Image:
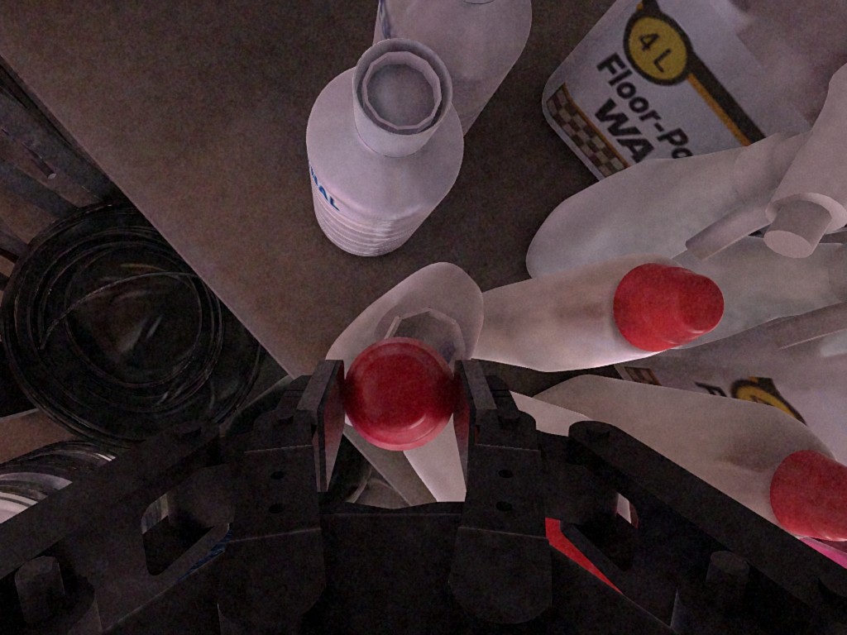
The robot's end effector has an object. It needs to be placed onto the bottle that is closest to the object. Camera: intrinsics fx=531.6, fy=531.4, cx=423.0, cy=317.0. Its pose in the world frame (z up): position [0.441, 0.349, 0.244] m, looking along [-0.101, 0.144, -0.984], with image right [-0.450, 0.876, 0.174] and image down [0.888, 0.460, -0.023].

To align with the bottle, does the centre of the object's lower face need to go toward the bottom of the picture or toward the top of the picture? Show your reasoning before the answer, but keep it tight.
Leading end at (399, 392), bottle at (426, 348)
Gap along the axis ≈ 13.2 mm
Pushed straight on, it lands at (394, 388)
Its miss has a component of 39.8 px toward the bottom of the picture
Scale that way ≈ 2.96 px/mm
Offset = 39.8 / 2.96 = 13.4 mm
So: up
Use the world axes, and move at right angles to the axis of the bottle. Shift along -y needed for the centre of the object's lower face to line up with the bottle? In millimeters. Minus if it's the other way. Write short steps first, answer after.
Move right ≈ 10.7 mm, along [-0.46, 0.89, 0.00]
Move toward the bottom of the picture ≈ -13.5 mm, along [0.89, 0.46, 0.00]
y: 10.7 × 0.89 + -13.5 × 0.46 = 3.3 mm
So: -3.3
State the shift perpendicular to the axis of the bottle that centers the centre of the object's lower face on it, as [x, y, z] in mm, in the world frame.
[-16.9, 3.4, 0.0]
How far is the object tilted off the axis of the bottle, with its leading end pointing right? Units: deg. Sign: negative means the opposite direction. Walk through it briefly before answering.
Leading end at (399, 392)
20 mm back along its center line: (397, 392)
If it were straight, that would be at (409, 401)
The difference has a component of 11.6 px left
At about 3.61 px/mm, that's 11.6 / 3.61 = 3.2 mm
Its back end leans asin(3.2 / 20) = 9° that way, so its leading end points right
So: 9
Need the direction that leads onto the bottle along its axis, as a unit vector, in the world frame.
[0.00, 0.00, -1.00]
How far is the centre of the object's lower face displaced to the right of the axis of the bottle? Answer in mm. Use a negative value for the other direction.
-10.7
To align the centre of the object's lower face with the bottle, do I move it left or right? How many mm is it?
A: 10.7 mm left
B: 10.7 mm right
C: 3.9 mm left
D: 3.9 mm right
B
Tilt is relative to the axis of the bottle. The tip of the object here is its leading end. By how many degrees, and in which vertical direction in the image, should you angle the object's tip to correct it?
7° up
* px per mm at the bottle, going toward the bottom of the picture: 2.9
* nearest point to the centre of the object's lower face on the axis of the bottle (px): (433, 349)
